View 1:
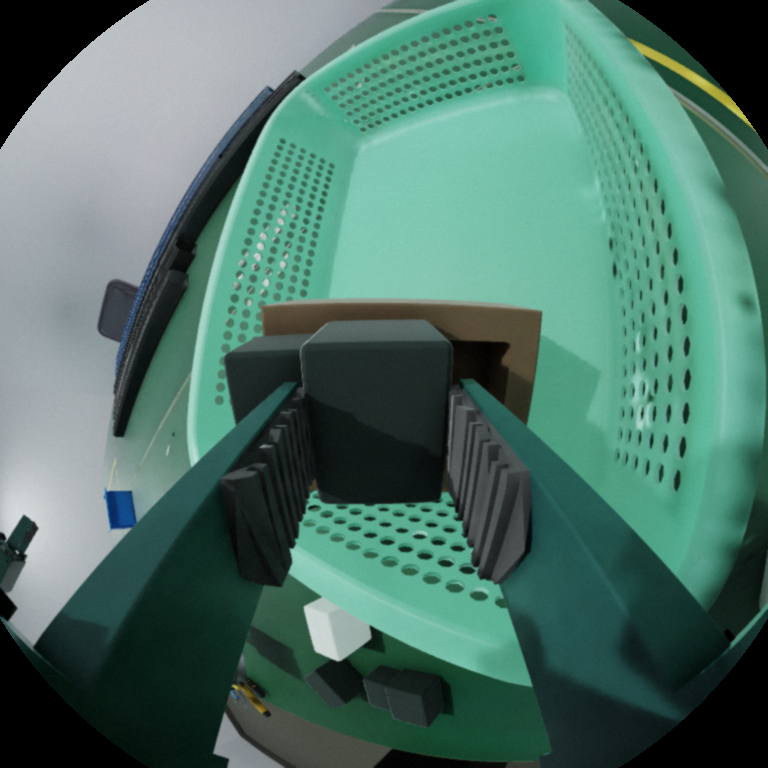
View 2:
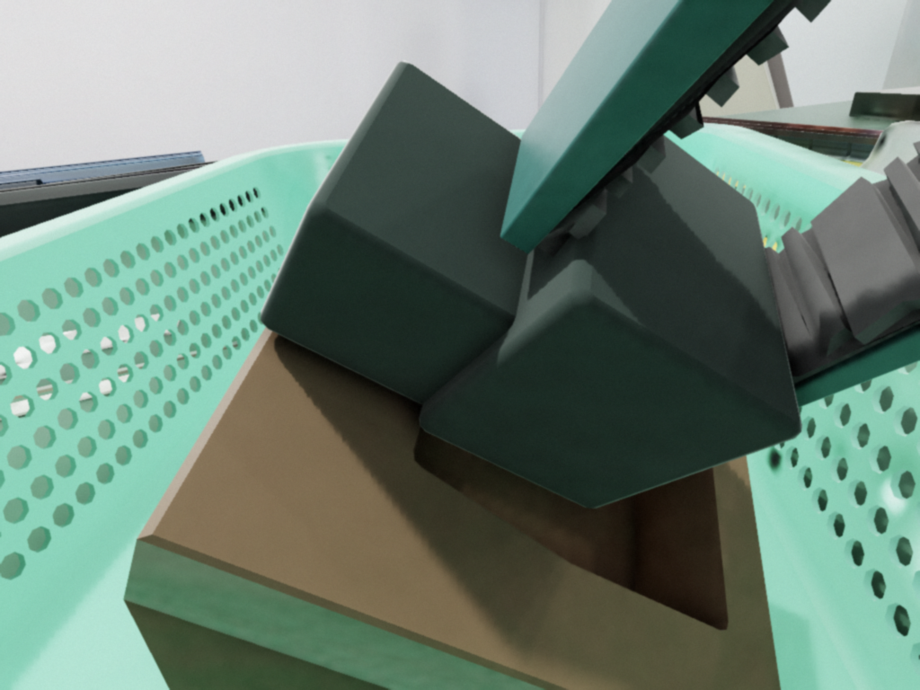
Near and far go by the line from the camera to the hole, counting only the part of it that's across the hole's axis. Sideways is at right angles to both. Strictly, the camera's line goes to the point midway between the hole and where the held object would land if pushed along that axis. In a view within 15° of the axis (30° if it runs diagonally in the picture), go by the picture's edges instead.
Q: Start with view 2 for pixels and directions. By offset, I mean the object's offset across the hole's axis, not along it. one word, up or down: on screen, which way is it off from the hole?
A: up

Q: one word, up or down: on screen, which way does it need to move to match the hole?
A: down

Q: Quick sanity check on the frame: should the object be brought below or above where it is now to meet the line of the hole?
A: Below

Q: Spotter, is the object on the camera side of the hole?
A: Yes

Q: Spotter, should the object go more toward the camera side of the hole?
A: No

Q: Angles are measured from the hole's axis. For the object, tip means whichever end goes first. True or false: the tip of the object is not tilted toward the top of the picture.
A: False
